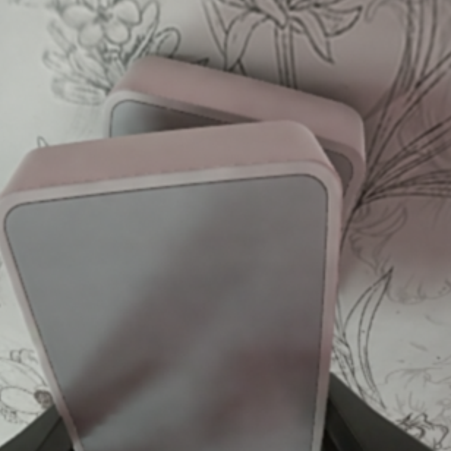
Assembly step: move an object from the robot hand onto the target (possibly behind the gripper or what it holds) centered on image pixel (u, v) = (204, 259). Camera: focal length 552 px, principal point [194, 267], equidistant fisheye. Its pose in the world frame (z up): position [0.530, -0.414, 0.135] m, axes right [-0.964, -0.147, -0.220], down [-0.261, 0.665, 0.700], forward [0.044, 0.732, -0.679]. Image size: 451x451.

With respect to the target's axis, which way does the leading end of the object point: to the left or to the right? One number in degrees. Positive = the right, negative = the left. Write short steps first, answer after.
Leading end at [185, 310]
20 mm back along its center line: [186, 365]
If it were straight, that would be at [165, 374]
The difference has a component of 17.5 px to the right
At about 4.3 px/mm, that's 17.5 / 4.3 = 4.1 mm
Its tail end leans asin(4.1 / 20) = 12° that way, so its leading end points to the left
Answer: -12
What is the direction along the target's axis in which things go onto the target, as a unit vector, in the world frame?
[0.00, 0.00, -1.00]
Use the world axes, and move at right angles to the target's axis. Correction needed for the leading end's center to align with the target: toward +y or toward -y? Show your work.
Move to the right ≈ 0.9 mm, along [-1.00, 0.05, 0.00]
Move away from the viewer ≈ 4.2 mm, along [0.05, 1.00, 0.00]
y: 0.9 × 0.05 + 4.2 × 1.0 = 4.2 mm
Answer: +y
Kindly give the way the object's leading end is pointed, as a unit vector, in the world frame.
[0.21, 0.22, -0.95]
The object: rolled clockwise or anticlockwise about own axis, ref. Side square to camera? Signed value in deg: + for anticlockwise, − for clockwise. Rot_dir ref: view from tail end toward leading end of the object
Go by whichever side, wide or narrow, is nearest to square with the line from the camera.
5
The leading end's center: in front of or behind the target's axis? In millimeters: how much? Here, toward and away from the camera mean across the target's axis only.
In front, 4.2 mm
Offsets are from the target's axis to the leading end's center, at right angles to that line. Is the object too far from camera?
No
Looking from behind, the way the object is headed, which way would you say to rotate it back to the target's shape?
Clockwise.
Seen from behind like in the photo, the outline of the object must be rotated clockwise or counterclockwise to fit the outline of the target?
clockwise
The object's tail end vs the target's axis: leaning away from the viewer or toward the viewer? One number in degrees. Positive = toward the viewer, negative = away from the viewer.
14
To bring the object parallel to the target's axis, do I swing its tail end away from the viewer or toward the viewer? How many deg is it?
Away, 14 degrees
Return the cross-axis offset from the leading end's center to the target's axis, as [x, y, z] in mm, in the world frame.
[-0.7, 4.2, 0.0]
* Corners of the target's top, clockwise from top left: [100, 81], [377, 153], [272, 377], [93, 327]
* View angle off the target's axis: 46 degrees
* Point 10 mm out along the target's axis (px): [196, 284]
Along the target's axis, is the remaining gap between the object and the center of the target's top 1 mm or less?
No
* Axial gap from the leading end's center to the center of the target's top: 23.5 mm
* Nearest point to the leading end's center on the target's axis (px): [185, 321]
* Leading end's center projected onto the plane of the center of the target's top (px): [204, 248]
